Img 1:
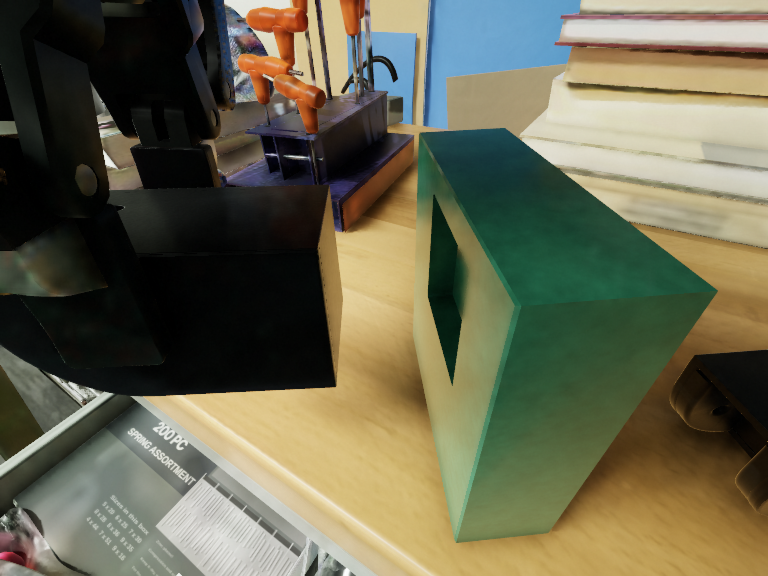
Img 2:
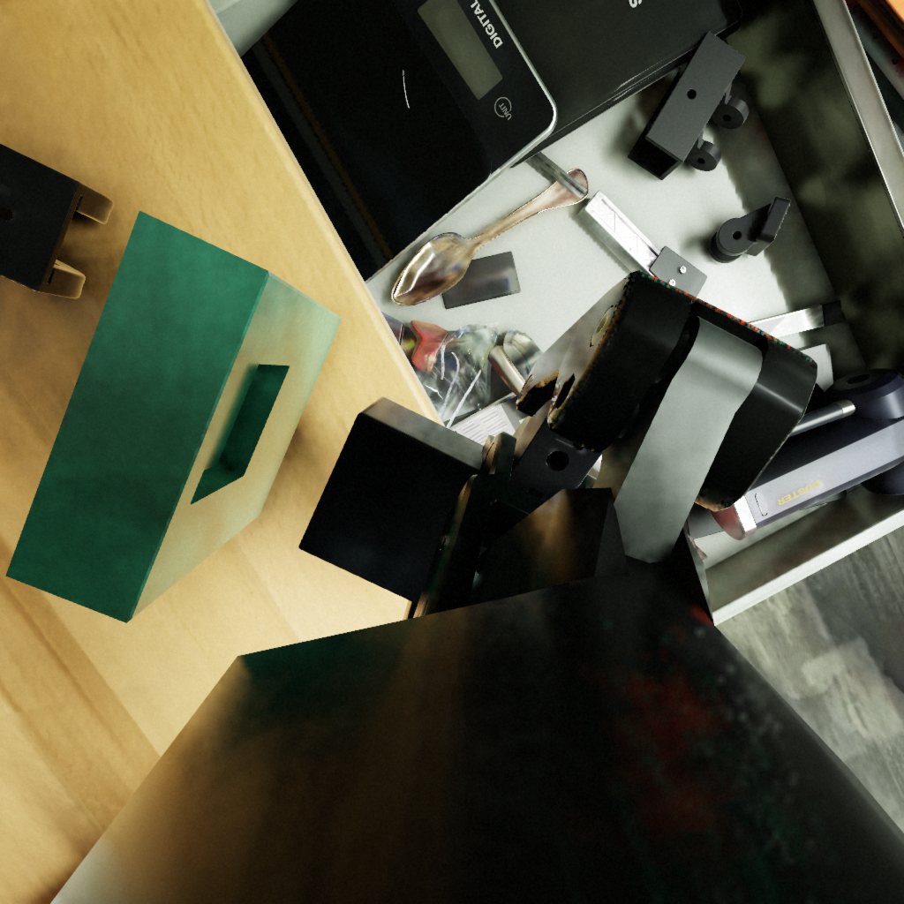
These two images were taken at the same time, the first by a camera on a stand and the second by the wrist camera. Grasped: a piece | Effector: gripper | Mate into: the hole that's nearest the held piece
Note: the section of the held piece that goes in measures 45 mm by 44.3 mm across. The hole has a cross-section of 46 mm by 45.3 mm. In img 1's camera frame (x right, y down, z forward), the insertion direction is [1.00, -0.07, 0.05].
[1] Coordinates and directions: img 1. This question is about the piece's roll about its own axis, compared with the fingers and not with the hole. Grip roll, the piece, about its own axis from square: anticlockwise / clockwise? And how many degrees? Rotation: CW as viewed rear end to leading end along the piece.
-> Clockwise, 1°

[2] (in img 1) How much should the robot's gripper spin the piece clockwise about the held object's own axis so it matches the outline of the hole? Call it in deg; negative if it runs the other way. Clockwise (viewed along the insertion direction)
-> 4

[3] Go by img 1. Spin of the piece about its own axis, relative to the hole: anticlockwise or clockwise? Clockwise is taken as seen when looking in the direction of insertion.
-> Anticlockwise

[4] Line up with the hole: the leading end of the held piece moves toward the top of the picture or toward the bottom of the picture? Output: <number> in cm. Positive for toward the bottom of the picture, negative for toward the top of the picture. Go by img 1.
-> 0.4

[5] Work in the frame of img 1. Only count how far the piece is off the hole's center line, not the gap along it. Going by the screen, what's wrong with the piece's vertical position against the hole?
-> It's high

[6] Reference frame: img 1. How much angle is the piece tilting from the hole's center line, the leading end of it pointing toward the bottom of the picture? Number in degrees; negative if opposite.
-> 1

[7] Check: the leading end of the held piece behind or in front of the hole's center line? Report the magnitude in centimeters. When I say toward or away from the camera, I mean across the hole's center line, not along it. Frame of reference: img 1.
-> In front, 0.8 cm

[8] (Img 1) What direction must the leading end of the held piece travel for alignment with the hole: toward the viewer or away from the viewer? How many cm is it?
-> Away, 0.8 cm

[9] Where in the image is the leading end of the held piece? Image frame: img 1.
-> x=334, y=280

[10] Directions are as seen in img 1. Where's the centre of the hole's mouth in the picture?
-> x=442, y=287

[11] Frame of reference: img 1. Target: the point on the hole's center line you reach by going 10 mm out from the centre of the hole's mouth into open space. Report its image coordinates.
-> x=412, y=289

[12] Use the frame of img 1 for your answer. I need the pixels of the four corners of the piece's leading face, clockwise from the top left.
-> x=330, y=183, x=343, y=298, x=338, y=388, x=316, y=249

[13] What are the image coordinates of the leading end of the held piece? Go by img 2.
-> x=342, y=463

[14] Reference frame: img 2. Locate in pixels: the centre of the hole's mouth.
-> x=245, y=427

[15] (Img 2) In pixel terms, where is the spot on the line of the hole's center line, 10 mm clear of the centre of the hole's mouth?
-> x=274, y=440

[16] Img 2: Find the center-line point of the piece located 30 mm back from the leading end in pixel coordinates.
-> x=427, y=503

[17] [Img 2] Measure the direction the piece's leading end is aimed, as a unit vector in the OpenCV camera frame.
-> [-0.90, -0.43, -0.09]

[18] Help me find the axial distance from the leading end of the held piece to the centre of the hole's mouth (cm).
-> 3.4 cm

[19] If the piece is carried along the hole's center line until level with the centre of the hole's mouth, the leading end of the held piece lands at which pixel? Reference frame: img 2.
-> x=240, y=419

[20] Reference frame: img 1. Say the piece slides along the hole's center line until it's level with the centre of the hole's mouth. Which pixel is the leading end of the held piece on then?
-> x=447, y=272

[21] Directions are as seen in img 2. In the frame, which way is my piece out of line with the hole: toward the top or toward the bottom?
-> top

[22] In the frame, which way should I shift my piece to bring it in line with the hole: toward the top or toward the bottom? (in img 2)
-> bottom
